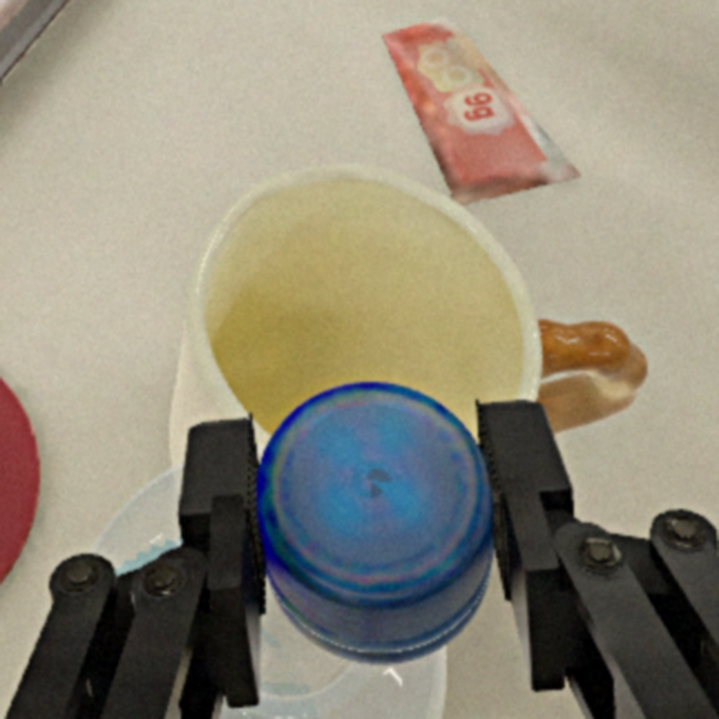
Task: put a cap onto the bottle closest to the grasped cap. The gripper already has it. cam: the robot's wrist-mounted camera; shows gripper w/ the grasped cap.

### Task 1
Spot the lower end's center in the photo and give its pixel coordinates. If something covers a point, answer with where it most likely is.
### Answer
(376, 545)

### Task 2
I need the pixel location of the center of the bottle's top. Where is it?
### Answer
(305, 565)

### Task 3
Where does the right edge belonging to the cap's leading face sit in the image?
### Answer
(490, 537)

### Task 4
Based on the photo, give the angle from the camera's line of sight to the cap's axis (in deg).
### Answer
27 deg

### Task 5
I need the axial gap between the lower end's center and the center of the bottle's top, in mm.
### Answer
10.3 mm

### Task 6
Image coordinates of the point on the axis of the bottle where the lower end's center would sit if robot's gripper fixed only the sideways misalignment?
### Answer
(319, 543)

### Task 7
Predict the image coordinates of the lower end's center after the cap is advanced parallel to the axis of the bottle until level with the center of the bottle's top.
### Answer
(359, 568)

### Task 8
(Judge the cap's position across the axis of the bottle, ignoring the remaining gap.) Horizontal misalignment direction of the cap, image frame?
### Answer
right

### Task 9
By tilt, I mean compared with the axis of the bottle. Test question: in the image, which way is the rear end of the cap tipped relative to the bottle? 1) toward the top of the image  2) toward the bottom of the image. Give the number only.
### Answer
1

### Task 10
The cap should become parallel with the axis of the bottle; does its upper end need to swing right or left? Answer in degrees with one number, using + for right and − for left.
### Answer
+14

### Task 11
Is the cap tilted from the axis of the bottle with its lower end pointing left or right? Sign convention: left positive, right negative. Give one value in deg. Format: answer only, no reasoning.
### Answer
-14

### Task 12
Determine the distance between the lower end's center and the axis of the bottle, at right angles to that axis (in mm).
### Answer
8.0 mm
